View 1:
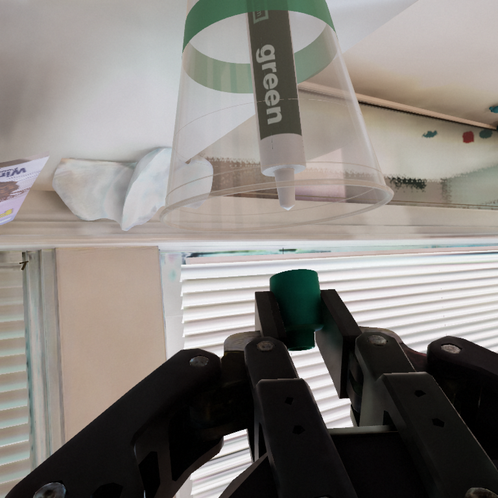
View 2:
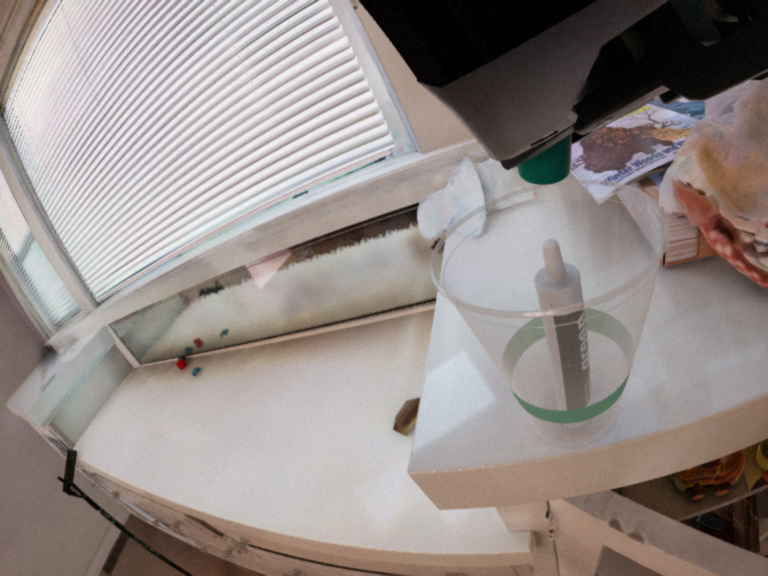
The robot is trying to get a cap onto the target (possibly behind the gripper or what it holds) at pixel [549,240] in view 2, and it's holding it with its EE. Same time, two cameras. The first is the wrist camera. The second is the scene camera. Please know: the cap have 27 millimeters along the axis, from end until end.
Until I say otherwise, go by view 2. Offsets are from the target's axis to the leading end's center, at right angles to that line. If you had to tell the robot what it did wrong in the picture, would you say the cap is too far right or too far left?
I'd say it's too far right.
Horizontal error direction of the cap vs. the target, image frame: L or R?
R
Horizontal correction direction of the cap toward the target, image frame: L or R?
L
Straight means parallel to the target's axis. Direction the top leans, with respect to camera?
Toward the camera.
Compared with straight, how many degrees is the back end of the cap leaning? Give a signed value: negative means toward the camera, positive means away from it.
-11.2°
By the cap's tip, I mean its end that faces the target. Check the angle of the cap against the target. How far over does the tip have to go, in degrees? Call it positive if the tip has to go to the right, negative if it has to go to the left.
+11.0°
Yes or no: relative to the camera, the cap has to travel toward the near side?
No
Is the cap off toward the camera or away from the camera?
toward the camera
